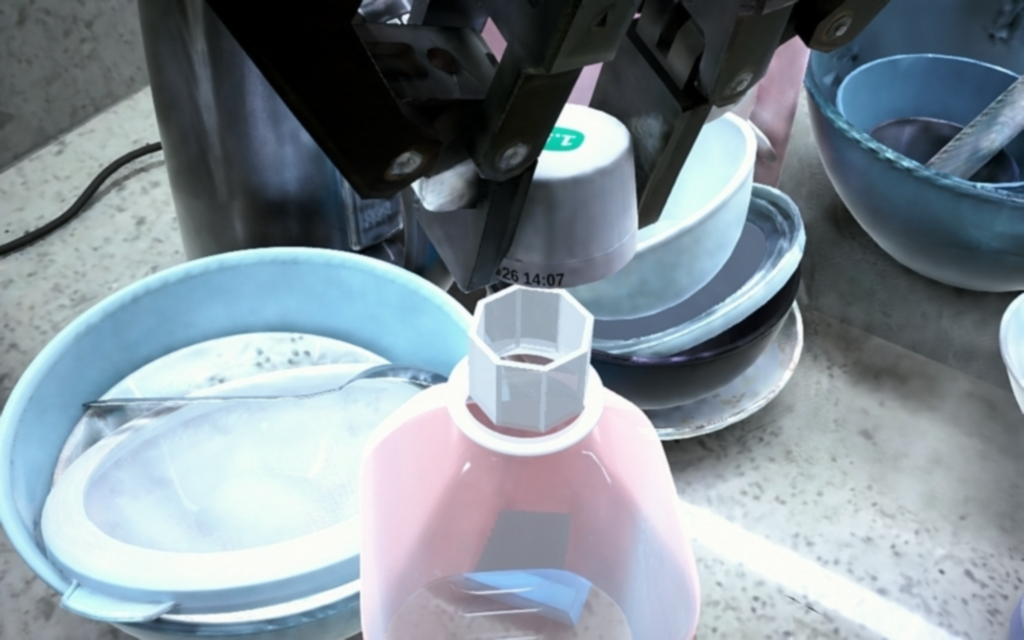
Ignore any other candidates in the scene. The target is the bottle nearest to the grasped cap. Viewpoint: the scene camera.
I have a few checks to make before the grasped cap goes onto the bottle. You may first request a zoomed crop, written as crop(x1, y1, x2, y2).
crop(370, 60, 780, 470)
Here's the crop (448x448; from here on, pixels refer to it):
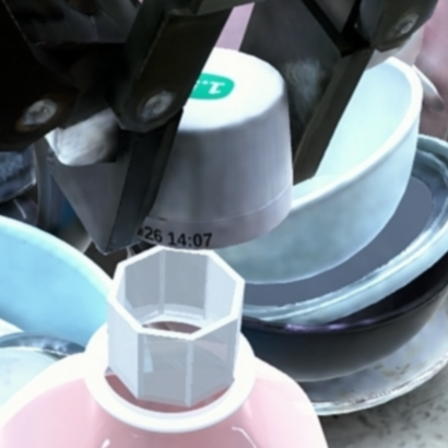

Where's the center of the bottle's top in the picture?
x=176, y=289

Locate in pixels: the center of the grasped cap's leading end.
x=200, y=199

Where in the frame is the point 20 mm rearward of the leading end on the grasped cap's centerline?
x=196, y=95

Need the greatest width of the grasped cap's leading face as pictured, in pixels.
183 px

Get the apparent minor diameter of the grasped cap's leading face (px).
97 px

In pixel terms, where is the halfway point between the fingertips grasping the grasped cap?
x=180, y=173

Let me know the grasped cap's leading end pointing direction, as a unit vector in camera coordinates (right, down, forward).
[0.06, 0.80, 0.60]

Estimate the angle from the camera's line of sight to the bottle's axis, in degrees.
46.0 deg

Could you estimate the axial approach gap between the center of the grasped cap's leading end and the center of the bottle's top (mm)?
19.7 mm

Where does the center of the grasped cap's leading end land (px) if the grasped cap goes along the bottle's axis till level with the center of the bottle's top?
x=196, y=282

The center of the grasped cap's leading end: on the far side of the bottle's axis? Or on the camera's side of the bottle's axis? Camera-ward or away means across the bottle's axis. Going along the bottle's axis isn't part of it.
far side

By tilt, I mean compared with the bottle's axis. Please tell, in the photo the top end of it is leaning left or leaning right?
left

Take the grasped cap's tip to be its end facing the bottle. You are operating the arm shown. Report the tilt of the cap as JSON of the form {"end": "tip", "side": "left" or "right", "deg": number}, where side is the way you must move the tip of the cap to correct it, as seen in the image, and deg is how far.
{"end": "tip", "side": "left", "deg": 4.5}

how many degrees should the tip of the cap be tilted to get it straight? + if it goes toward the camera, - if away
-6.9°

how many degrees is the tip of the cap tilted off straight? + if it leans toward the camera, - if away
+6.9°

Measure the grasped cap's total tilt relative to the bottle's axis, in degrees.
8.2 deg
